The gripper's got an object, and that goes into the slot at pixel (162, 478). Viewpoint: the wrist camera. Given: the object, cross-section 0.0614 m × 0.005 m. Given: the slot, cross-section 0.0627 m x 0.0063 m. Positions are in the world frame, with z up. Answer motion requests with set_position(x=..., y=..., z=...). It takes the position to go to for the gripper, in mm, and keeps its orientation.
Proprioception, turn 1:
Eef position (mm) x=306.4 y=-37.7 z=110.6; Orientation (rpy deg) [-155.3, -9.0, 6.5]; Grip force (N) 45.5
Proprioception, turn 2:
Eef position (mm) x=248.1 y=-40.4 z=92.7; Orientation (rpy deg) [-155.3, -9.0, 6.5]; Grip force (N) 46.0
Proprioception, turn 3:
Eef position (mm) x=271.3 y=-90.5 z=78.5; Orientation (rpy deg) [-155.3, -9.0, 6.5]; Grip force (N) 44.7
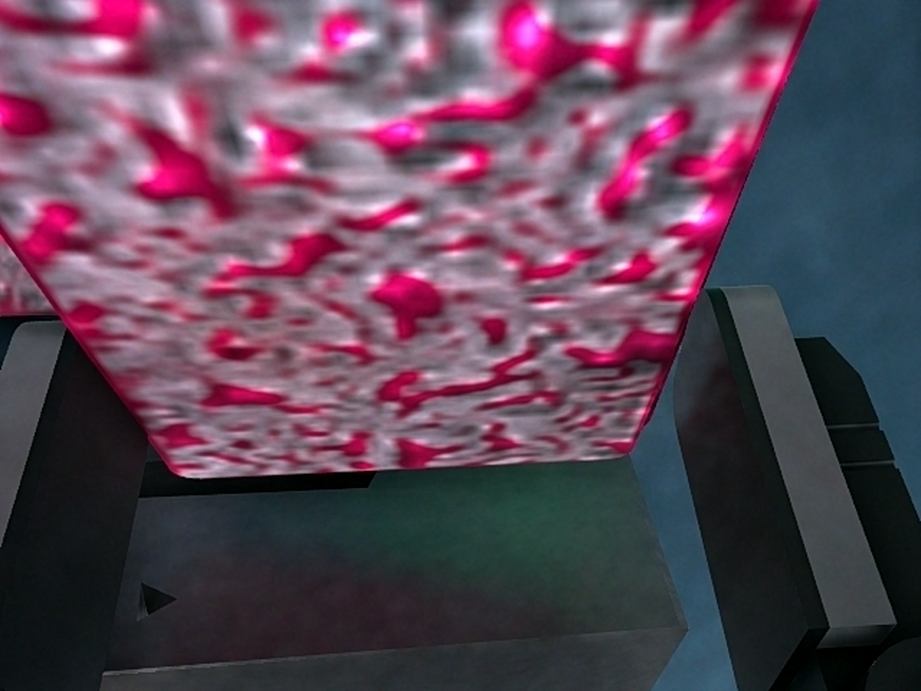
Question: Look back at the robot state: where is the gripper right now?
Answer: x=271.3 y=-90.5 z=78.5
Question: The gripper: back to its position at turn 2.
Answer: set_position(x=248.1, y=-40.4, z=92.7)
